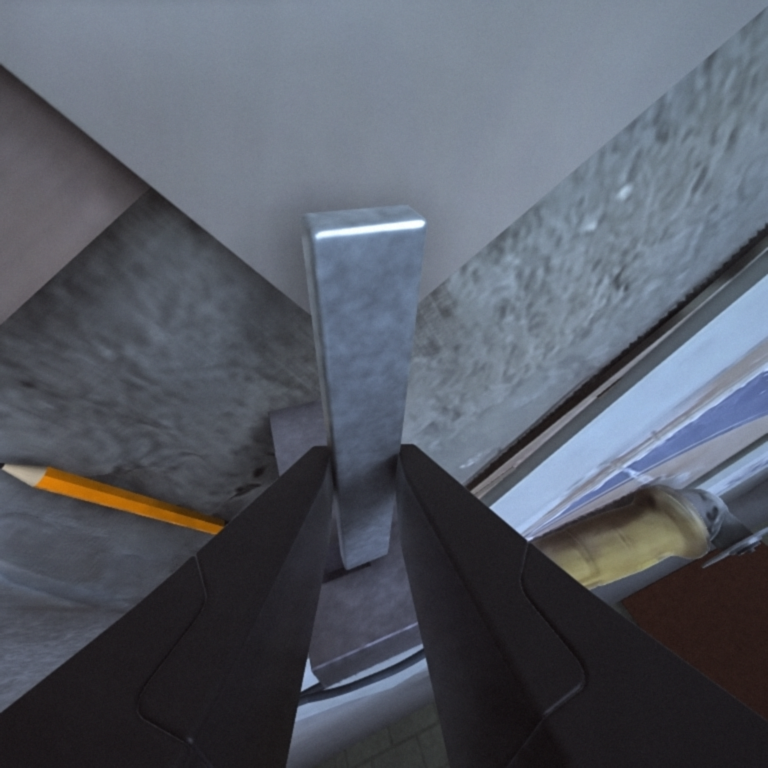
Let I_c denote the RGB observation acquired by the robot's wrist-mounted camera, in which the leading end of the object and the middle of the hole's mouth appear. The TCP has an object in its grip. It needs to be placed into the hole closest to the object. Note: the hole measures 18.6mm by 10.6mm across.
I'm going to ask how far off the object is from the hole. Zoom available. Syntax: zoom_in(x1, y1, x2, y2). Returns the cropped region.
zoom_in(270, 440, 450, 620)
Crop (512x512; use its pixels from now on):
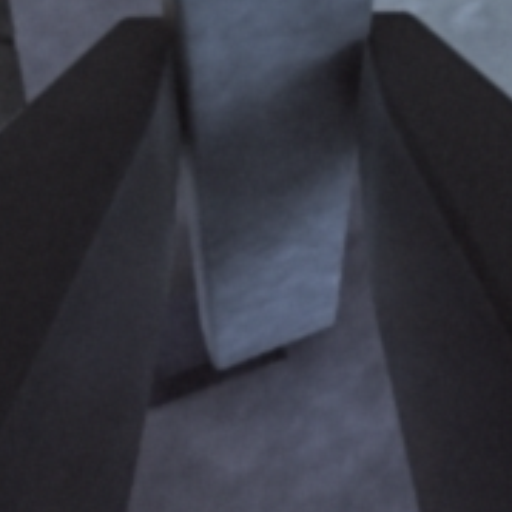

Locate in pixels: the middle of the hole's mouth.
x=212, y=332

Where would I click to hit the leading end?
x=268, y=322

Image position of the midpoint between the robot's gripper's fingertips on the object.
x=286, y=46

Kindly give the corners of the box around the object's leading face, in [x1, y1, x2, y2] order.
[198, 274, 337, 375]

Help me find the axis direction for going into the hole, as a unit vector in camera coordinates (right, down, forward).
[-0.01, 0.73, 0.69]

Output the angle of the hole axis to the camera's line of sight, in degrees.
21°

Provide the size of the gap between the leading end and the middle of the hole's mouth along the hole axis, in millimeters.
2.2 mm

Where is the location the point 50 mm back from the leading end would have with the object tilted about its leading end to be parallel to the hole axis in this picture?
x=249, y=58

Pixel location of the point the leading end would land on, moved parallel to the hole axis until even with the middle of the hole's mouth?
x=268, y=330

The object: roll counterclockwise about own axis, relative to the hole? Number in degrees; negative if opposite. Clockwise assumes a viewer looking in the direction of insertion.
+1

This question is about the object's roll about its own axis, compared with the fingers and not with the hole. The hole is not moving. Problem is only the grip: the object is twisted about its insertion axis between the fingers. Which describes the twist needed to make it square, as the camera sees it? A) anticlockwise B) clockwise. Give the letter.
B

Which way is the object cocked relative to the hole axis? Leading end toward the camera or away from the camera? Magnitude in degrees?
away, 1°

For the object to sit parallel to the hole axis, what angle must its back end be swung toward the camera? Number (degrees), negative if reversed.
-1

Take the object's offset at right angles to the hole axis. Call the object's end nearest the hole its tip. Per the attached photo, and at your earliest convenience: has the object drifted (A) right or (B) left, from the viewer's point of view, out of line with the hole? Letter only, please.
A
